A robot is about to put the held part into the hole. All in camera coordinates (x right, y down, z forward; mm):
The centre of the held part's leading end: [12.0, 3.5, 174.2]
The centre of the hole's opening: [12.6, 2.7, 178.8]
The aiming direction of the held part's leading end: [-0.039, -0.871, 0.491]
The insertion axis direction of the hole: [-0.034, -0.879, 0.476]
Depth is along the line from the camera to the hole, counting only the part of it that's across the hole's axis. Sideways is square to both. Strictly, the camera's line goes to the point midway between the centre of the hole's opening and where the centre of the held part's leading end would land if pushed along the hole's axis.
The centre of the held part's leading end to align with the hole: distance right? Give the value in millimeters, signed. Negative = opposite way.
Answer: 0.3
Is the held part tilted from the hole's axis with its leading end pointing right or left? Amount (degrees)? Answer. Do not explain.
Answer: 0°
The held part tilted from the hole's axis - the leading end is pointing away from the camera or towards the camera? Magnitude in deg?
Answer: 1° away
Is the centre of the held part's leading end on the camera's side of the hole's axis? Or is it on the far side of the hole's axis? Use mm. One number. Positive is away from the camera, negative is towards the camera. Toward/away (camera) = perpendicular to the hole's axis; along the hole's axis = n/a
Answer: -3.7
